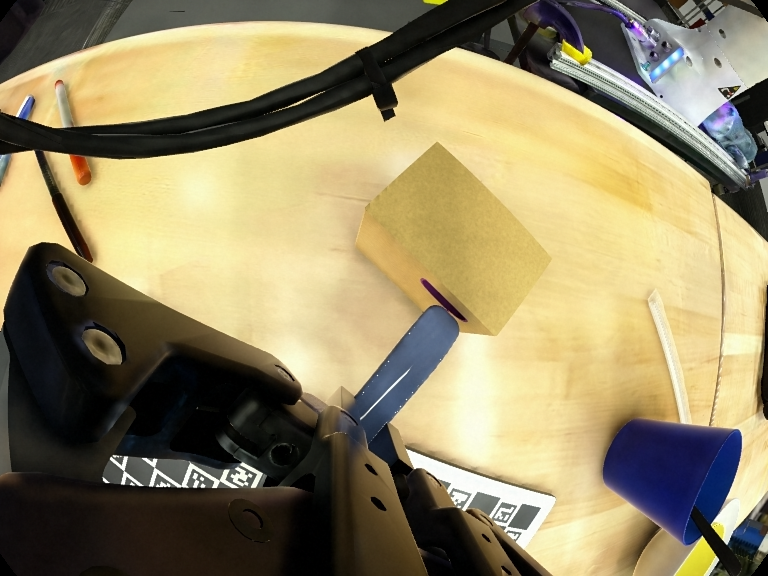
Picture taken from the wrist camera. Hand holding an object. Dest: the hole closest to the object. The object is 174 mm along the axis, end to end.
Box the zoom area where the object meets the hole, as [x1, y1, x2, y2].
[290, 230, 530, 470]
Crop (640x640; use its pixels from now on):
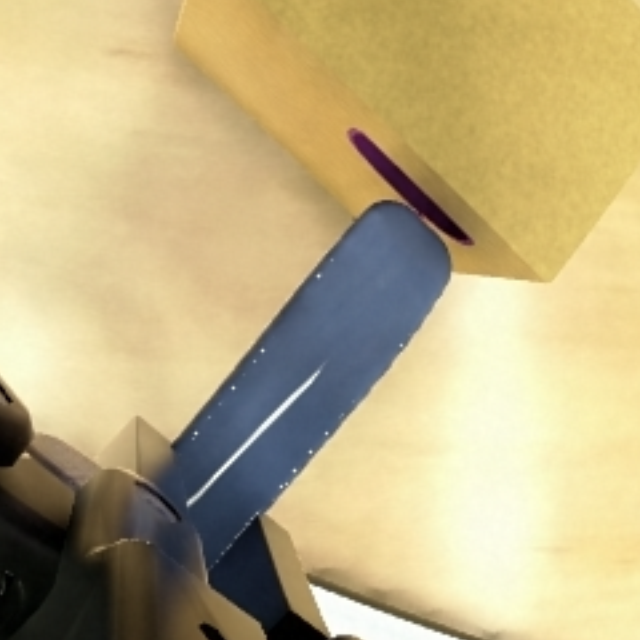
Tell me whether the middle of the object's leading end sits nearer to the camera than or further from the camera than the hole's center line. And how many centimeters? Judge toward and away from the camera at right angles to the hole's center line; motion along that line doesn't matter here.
0.0 cm
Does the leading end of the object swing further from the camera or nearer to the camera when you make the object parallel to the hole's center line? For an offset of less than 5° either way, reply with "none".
Nearer
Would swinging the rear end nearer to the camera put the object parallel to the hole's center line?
No
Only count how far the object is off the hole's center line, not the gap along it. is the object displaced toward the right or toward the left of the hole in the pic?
toward the right
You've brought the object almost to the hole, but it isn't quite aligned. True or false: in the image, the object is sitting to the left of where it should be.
False
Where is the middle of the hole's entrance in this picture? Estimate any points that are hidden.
(406, 189)
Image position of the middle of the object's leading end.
(424, 222)
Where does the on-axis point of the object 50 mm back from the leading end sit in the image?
(214, 481)
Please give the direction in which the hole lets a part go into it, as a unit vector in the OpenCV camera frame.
[0.67, -0.72, 0.17]
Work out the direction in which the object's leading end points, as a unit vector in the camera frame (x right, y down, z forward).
[0.63, -0.70, 0.33]
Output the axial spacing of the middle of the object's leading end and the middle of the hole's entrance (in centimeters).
0.2 cm
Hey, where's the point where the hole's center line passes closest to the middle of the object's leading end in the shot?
(397, 199)
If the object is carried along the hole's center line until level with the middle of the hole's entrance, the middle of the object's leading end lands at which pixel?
(433, 211)
